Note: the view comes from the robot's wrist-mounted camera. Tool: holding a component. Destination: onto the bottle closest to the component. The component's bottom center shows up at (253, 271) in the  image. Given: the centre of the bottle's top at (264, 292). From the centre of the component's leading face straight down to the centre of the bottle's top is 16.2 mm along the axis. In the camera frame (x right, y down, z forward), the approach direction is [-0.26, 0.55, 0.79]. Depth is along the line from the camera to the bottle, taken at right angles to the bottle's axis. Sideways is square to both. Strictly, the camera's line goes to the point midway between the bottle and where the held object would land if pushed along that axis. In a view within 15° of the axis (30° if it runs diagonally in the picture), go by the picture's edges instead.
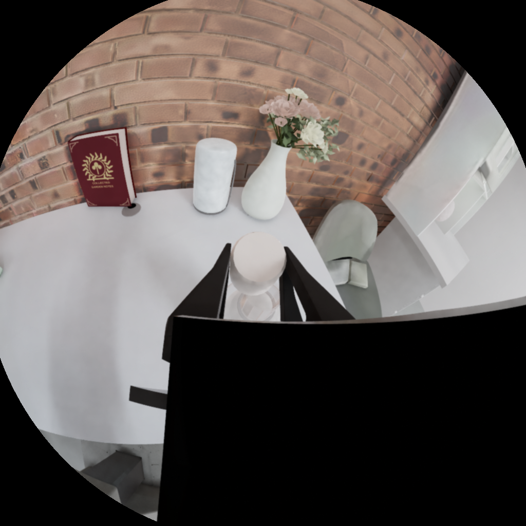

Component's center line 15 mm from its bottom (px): (256, 264)
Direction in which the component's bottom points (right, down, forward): [-0.17, 0.35, 0.92]
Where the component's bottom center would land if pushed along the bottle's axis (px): (249, 281)
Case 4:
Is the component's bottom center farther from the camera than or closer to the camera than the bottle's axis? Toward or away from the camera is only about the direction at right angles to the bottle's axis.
Farther
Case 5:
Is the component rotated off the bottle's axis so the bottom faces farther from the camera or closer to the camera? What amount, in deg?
14° farther
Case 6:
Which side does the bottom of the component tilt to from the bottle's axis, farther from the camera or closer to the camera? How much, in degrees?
14° farther
